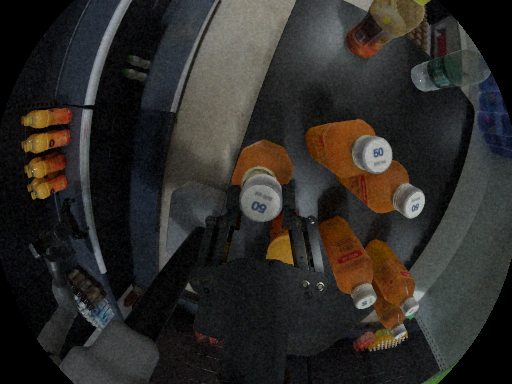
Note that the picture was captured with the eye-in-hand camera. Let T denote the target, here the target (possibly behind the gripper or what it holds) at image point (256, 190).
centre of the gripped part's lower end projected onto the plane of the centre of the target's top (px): [262, 192]
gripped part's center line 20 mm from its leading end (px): [260, 203]
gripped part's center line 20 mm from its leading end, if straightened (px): [260, 202]

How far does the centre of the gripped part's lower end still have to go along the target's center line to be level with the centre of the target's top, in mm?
Unclear at this size: probably 0 to 9 mm. A closer look would help.
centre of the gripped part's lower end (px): [262, 193]

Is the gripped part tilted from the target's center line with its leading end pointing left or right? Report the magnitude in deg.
left, 1°
